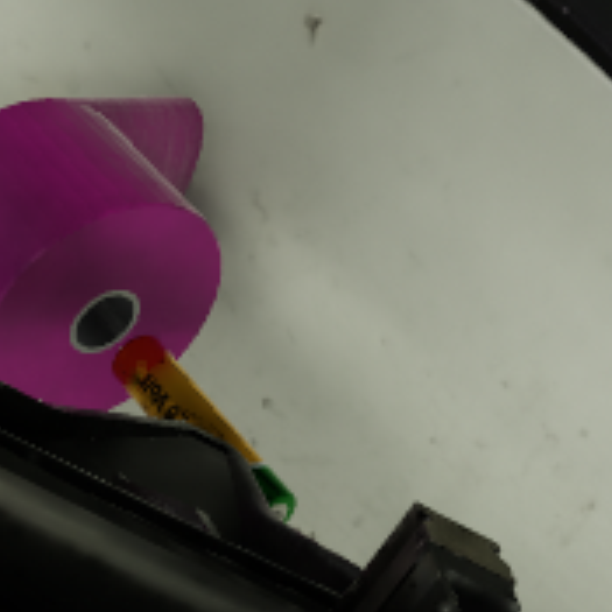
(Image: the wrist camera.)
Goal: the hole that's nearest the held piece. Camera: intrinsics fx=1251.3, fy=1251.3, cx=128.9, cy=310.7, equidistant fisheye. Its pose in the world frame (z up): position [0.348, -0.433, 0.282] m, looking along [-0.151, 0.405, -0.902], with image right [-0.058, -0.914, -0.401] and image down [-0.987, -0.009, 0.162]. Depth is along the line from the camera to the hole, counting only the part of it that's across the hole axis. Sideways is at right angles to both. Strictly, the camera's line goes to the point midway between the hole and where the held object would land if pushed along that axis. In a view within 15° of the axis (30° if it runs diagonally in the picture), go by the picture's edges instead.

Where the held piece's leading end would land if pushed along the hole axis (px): (106, 320)
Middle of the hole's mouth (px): (105, 322)

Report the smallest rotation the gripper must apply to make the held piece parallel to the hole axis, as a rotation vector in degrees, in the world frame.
[1, -2, -2]
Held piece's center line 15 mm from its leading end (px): (179, 409)
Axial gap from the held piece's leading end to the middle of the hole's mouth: 10.2 mm
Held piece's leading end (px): (135, 356)
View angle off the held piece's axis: 52°
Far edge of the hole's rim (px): (117, 337)
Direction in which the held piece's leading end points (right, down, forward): [-0.50, -0.58, 0.64]
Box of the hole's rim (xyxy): [75, 295, 134, 348]

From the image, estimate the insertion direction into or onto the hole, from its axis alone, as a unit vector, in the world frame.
[0.55, 0.72, -0.43]
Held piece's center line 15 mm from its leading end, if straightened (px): (180, 412)
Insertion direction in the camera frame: [-0.51, -0.62, 0.60]
